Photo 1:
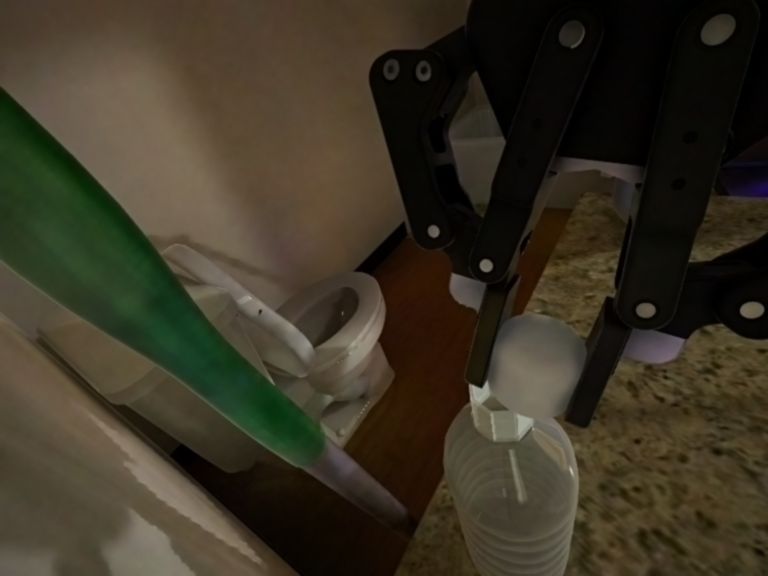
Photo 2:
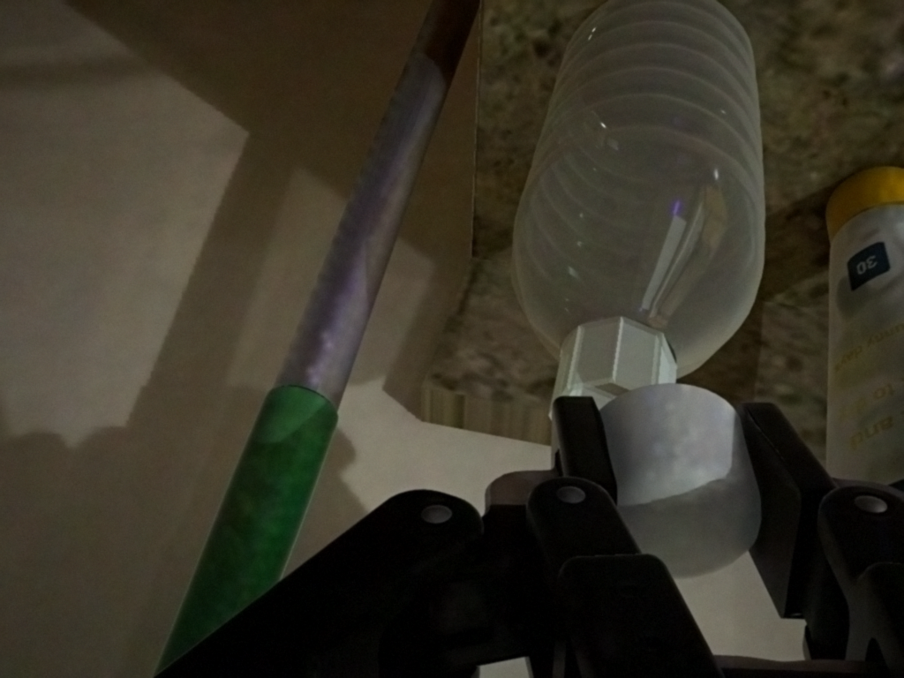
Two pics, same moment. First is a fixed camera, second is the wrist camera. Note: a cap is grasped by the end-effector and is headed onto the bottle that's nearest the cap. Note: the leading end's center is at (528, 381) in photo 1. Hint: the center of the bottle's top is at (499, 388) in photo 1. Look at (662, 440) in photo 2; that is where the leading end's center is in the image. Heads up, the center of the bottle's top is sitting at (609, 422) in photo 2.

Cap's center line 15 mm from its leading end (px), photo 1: (537, 354)
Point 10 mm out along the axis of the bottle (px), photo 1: (497, 370)
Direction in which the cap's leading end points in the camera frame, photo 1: [0.07, 0.75, 0.65]
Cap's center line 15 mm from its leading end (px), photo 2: (674, 503)
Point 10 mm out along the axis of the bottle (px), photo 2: (603, 460)
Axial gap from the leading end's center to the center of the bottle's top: 5.2 mm
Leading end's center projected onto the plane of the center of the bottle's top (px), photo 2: (664, 420)
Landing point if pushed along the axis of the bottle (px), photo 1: (529, 390)
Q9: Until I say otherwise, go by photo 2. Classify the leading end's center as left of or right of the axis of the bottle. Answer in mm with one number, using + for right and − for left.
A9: 10.1
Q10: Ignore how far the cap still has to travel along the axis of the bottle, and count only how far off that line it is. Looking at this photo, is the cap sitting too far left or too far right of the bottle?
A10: It's sitting too far right.
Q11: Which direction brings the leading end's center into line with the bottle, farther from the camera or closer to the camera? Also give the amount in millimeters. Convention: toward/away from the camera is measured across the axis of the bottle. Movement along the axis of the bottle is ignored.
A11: 2.2 mm farther
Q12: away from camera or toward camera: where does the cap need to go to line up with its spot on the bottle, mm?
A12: away from camera, 2.2 mm
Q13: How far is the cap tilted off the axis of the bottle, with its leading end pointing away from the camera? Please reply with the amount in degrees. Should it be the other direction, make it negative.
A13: 2
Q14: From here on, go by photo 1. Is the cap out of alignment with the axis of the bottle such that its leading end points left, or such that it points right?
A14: Left
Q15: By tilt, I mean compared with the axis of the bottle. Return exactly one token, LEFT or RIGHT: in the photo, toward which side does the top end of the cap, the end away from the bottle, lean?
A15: RIGHT
